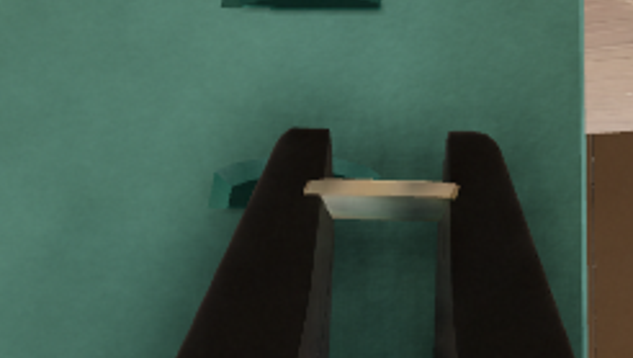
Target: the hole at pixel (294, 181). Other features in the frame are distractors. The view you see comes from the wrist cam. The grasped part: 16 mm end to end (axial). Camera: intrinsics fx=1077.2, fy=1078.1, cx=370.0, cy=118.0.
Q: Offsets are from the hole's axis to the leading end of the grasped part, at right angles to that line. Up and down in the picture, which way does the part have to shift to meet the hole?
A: Up

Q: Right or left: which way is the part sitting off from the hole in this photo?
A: right

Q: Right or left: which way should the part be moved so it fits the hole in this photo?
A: left

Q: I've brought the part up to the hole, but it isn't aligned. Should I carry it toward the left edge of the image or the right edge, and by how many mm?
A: The left edge, 7.8 mm
